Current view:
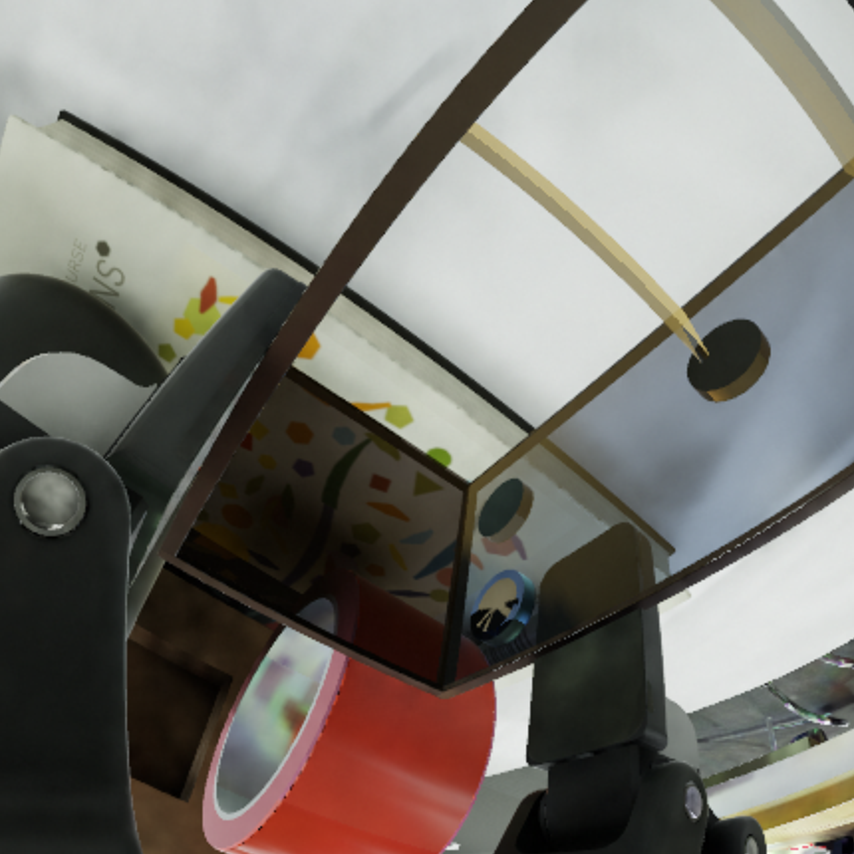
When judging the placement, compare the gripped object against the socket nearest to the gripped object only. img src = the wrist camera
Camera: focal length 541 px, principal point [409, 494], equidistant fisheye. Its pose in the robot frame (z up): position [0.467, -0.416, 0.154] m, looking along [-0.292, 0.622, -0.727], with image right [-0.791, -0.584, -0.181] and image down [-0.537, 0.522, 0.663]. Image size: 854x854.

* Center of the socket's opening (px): [143, 704]
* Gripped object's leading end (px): [348, 518]
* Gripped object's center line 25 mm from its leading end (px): [419, 450]
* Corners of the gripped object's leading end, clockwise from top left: [273, 364], [471, 493], [444, 700], [156, 555]
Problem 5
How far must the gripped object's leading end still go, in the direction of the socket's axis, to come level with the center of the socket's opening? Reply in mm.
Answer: Can't tell exactly at this size: probably 123 to 147 mm. A closer look would settle it.
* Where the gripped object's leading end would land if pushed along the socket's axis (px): [176, 687]
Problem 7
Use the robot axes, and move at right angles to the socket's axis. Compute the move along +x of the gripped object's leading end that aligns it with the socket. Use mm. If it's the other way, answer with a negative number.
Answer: 9.4
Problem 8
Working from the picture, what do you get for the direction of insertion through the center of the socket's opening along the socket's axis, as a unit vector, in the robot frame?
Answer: [0.00, 1.00, 0.00]
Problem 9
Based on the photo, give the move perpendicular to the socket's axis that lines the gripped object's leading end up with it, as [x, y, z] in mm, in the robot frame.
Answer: [9.4, 0.0, 14.1]
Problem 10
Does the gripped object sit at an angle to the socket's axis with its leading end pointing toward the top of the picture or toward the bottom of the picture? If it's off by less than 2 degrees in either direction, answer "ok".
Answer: ok
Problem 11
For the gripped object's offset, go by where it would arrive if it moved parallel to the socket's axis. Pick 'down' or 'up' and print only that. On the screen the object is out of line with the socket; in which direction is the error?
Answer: up
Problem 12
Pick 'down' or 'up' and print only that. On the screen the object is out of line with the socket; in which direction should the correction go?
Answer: down
